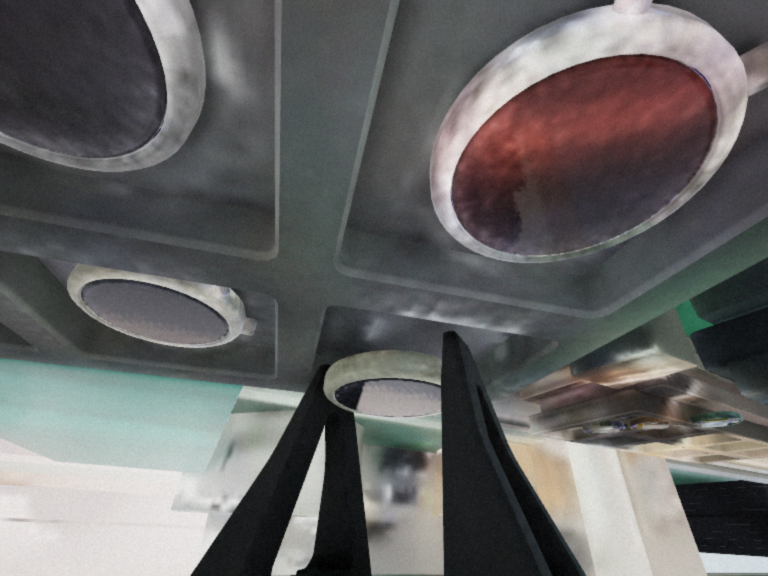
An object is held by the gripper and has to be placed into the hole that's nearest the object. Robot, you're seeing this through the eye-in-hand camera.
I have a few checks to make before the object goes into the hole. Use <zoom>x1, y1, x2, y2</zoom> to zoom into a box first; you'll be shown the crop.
<zoom>160, 70, 620, 530</zoom>
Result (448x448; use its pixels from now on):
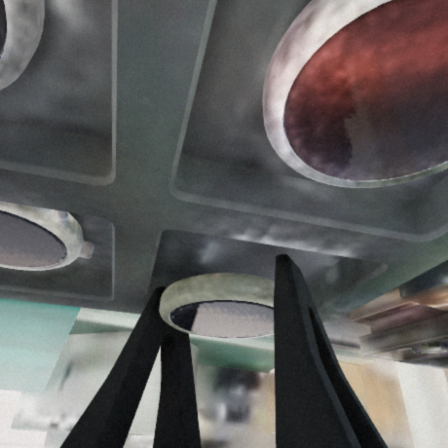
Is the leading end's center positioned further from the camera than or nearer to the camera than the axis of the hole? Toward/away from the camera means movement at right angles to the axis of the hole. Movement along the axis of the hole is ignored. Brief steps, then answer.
Leading end at [228, 297], hole at [247, 288]
Gap along the axis ≈ 2.1 mm
Pushed straight in, it lands at [228, 291]
Its miss has a component of 3.3 px further from the camera
Scale that way ≈ 1.09 px/mm
Offset = 3.3 / 1.09 = 3.0 mm
Answer: Further
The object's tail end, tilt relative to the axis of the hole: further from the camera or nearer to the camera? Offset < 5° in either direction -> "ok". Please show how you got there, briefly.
Leading end at [228, 297]
10 mm back along its center line: [228, 327]
If it were straight, that would be at [227, 327]
The difference has a component of 0.1 px nearer to the camera
At about 0.87 px/mm, that's 0.1 / 0.87 = 0.1 mm
Its tail end leans asin(0.1 / 10) = 1° that way, so its leading end points further from the camera
Answer: ok
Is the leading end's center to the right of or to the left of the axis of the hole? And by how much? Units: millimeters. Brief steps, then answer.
Leading end at [228, 297], hole at [247, 288]
Gap along the axis ≈ 2.1 mm
Pushed straight in, it lands at [228, 291]
Its miss has a component of 18.9 px to the left
Scale that way ≈ 2.95 px/mm
Offset = 18.9 / 2.95 = 6.4 mm
Answer: 6.4 mm left
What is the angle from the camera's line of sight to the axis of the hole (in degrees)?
69
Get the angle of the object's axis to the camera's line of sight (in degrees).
69
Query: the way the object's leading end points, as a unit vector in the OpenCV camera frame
[0.03, -0.82, 0.57]
